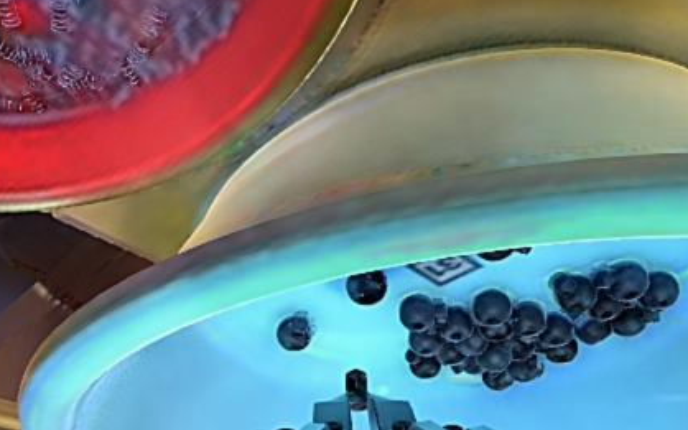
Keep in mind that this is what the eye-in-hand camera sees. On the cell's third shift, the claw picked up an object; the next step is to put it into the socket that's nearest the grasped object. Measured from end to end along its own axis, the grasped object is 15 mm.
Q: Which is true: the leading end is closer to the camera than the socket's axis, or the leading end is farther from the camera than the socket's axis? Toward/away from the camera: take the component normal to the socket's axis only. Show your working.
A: Leading end at [355, 369], socket at [367, 299]
Gap along the axis ≈ 36.3 mm
Pushed straight in, it lands at [352, 289]
Its miss has a component of 11.0 px closer to the camera
Scale that way ≈ 1.21 px/mm
Offset = 11.0 / 1.21 = 9.1 mm
=> closer
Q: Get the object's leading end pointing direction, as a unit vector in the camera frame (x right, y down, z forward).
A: [-0.02, -0.85, 0.52]
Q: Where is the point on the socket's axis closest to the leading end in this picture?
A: [371, 378]
